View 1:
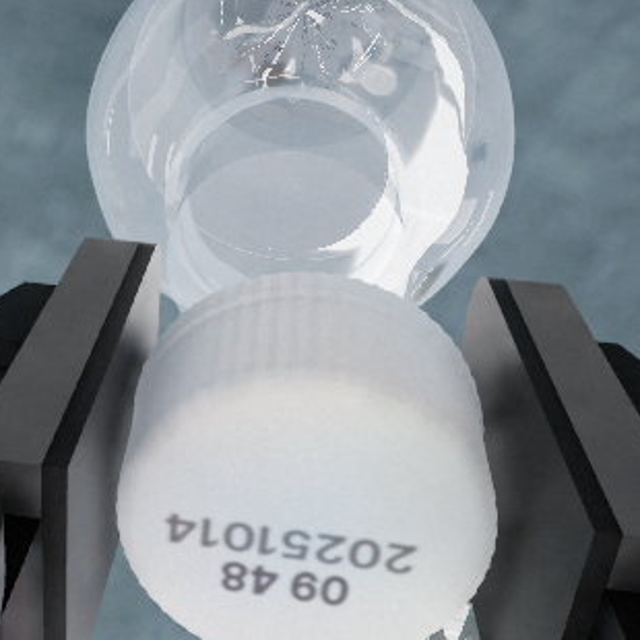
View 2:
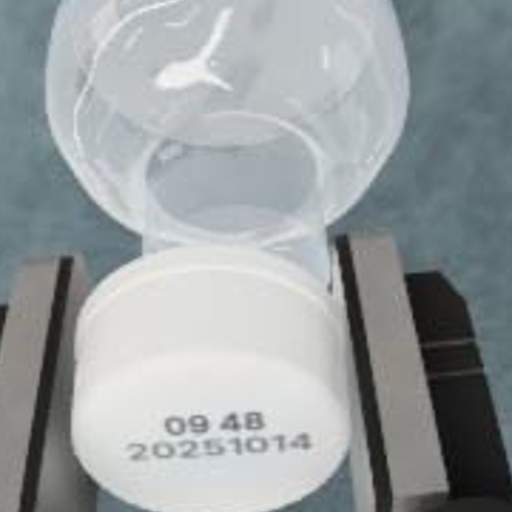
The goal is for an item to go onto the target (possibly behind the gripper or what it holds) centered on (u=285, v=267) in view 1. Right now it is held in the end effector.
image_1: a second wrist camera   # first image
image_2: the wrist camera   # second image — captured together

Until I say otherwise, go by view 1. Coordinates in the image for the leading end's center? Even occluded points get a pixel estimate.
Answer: (303, 423)
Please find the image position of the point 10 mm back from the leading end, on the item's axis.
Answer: (302, 496)
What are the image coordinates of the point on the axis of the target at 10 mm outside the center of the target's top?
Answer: (282, 311)
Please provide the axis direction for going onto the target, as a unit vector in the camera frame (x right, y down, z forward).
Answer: [0.12, -0.41, 0.90]
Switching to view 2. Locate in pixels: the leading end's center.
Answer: (210, 343)
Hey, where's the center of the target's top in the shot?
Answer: (236, 276)
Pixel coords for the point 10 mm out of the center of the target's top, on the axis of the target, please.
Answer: (239, 334)
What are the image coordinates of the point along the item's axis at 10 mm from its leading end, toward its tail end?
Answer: (210, 413)
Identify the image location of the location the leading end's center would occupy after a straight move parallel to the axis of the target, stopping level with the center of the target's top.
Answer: (208, 239)
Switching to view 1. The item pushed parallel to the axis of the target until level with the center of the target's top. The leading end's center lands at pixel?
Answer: (305, 331)
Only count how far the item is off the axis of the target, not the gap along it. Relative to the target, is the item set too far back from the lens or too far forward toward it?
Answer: Too far back from the lens, 7 mm.
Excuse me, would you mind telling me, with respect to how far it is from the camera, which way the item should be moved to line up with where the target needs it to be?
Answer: Nearer the camera
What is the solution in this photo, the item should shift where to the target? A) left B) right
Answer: A
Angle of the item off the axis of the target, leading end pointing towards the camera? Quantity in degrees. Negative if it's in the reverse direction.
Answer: 2
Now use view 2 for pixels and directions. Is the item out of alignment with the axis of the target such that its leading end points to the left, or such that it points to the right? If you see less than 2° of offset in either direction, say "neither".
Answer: neither
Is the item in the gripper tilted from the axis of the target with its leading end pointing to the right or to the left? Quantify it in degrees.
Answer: 1° right
